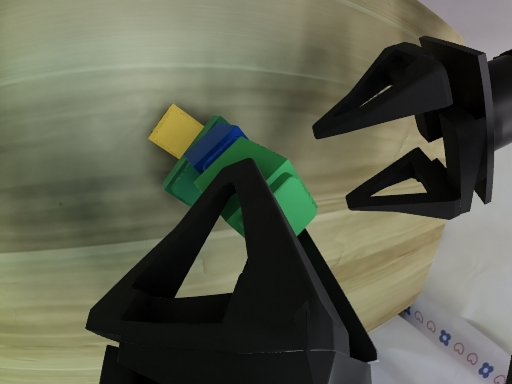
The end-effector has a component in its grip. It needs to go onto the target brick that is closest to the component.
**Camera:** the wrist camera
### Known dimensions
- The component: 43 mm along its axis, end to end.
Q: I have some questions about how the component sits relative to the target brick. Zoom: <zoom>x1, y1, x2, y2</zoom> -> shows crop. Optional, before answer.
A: <zoom>140, 90, 270, 220</zoom>
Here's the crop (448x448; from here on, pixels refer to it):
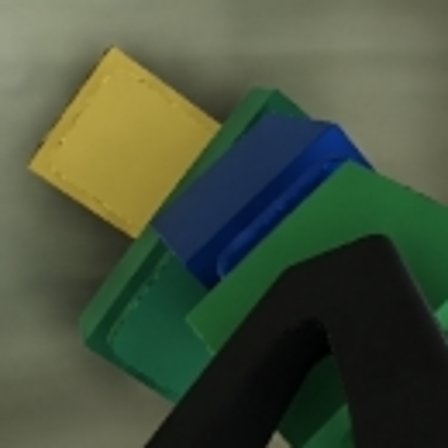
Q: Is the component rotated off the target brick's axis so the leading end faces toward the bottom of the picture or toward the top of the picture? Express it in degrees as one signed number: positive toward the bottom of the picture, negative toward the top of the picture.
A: -7.1
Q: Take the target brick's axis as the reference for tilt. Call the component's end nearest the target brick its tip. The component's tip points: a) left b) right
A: a
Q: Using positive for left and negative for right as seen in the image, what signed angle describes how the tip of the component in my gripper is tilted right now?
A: 6.6°
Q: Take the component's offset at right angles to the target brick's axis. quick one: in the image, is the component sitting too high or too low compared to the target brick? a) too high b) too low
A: b
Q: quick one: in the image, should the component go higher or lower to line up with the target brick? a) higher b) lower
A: a
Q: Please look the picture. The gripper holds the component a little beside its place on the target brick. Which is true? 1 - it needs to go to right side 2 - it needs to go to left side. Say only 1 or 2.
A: 1
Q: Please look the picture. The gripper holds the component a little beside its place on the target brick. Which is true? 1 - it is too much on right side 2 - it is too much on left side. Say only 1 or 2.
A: 2
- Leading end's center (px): [328, 306]
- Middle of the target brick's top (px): [334, 270]
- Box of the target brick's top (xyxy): [213, 147, 445, 387]
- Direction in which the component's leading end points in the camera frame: [-0.50, -0.40, 0.77]
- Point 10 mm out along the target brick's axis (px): [358, 285]
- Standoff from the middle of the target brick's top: 5.1 mm
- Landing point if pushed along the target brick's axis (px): [317, 297]
